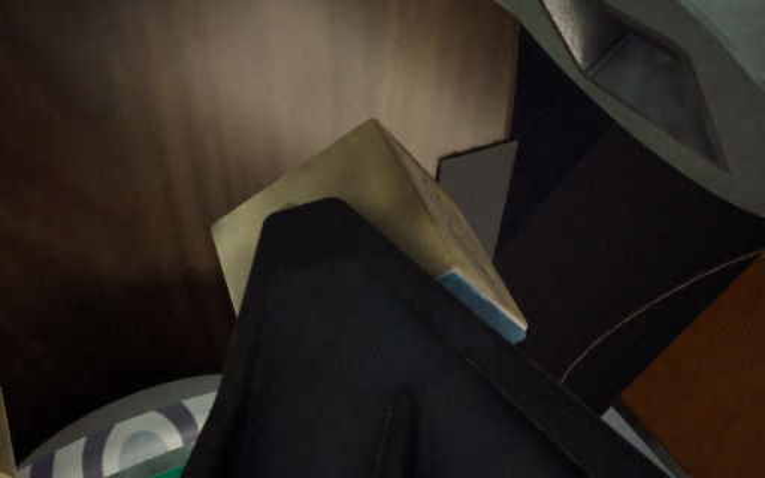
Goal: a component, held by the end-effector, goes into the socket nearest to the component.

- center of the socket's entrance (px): (621, 64)
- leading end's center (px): (455, 226)
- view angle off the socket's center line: 75.9 degrees
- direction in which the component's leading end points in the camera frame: [0.80, -0.56, -0.21]
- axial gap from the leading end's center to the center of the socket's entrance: 33.7 mm
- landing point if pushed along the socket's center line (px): (628, 53)
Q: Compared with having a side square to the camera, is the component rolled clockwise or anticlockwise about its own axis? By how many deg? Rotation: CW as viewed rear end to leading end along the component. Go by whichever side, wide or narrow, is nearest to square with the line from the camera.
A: 34.6 degrees anticlockwise
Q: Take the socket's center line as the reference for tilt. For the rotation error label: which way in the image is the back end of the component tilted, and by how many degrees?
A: Left, 10.3°
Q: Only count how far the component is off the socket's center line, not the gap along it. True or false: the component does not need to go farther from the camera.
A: False
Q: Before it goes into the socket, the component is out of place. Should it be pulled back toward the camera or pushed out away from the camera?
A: Pushed out
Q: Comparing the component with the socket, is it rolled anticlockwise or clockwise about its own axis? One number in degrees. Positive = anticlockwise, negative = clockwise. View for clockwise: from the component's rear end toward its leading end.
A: -2.3
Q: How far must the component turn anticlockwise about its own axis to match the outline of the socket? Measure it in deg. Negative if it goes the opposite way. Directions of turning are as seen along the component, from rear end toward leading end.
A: 2.3
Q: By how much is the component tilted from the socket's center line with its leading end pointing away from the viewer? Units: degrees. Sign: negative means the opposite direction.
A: -3.8
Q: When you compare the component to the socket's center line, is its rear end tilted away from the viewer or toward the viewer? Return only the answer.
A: away
